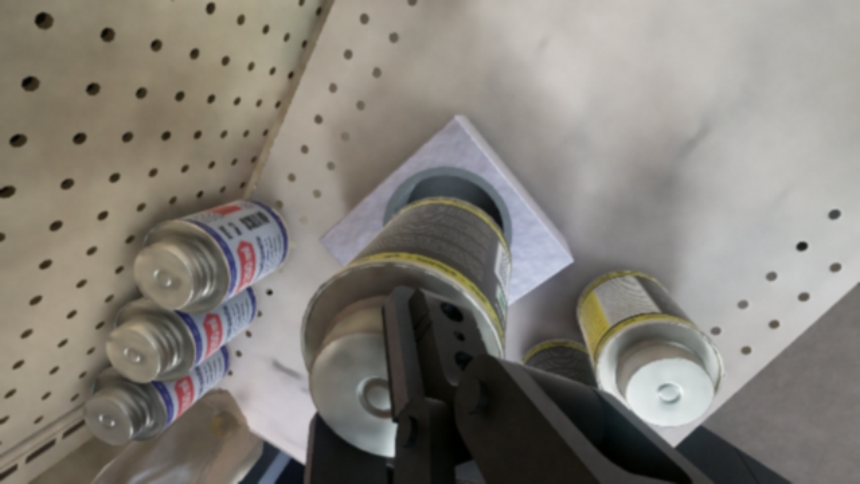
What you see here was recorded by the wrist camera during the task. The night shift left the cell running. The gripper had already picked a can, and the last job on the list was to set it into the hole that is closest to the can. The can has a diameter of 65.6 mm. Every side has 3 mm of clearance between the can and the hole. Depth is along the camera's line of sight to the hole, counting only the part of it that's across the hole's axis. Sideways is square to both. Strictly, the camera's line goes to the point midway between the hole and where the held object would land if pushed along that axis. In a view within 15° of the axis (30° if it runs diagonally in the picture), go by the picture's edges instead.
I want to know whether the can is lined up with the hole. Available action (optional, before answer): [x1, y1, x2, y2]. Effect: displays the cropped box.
[240, 74, 650, 484]
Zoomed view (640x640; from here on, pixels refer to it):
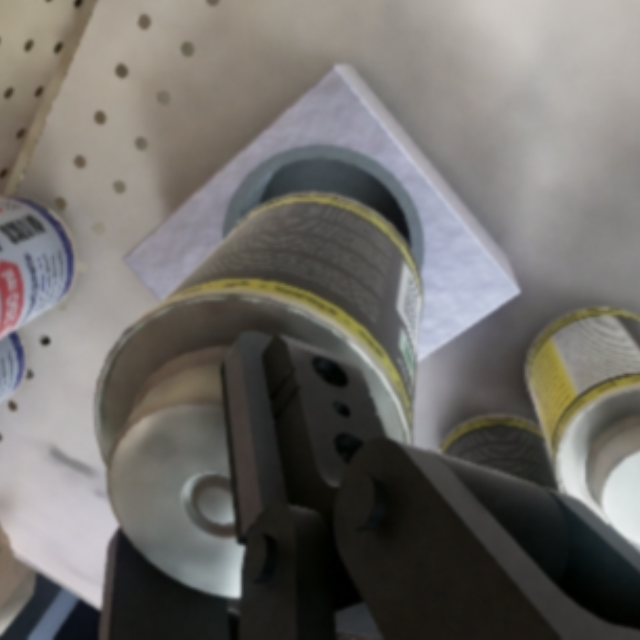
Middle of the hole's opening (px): (320, 247)
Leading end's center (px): (316, 294)
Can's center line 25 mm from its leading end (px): (300, 328)
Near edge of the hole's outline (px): (362, 168)
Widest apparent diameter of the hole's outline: 178 px
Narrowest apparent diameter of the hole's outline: 169 px
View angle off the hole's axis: 17.7 degrees
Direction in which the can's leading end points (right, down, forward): [0.21, -0.33, 0.92]

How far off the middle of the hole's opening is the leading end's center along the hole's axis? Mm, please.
Can't tell exactly from this far: about 37 to 64 mm. A closer look would settle it.
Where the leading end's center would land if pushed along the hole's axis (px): (340, 244)

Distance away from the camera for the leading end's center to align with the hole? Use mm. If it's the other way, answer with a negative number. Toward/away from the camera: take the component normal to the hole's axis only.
5.2

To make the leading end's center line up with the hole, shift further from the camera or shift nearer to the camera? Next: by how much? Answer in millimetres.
5.2 mm further

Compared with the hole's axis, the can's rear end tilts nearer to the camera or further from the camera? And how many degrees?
3.1 degrees further

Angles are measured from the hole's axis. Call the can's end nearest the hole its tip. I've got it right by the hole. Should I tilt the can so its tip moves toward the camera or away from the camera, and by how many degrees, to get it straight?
Tip away from the camera, 3.1°
